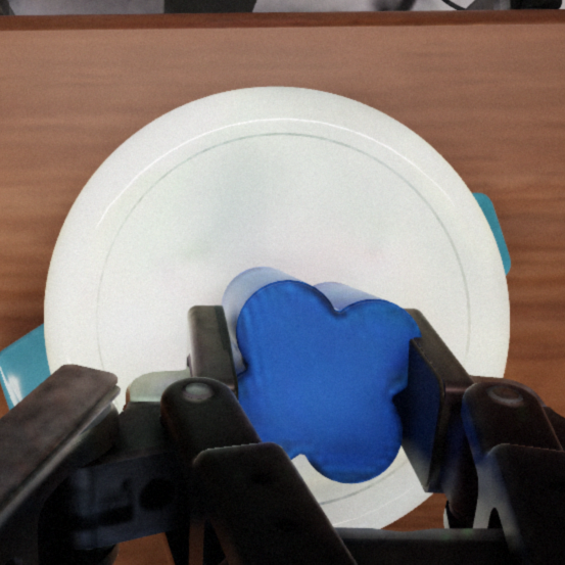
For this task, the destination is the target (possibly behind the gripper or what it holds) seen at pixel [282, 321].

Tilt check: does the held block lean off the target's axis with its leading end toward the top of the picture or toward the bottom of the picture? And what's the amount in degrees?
4° up

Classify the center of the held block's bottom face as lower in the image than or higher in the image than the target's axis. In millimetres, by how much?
6 mm lower

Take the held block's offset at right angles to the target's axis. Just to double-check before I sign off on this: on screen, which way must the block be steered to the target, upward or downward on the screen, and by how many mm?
Upward, 6 mm

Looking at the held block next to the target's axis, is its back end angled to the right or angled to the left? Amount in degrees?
1° left

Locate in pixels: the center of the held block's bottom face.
x=287, y=348

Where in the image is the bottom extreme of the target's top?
x=283, y=545

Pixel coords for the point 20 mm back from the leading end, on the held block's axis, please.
x=302, y=363

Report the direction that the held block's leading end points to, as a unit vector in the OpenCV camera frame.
[-0.02, -0.07, 1.00]

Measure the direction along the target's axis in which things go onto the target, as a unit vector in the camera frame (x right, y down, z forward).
[-0.04, 0.01, 1.00]

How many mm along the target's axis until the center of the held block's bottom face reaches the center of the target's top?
Can't tell exactly from nearly end-on: about 0 to 5 mm. A side view would settle it.
